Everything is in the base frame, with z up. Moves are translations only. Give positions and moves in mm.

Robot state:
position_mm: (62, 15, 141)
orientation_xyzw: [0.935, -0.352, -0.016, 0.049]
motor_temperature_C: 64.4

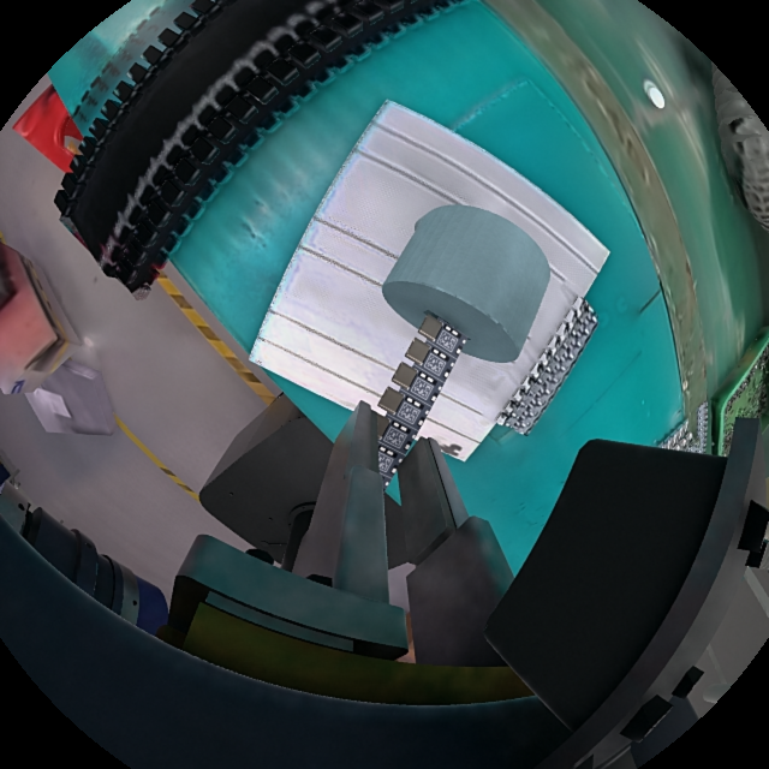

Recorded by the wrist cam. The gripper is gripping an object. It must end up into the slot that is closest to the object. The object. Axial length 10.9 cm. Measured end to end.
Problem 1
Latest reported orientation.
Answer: [0.935, -0.352, -0.016, 0.049]
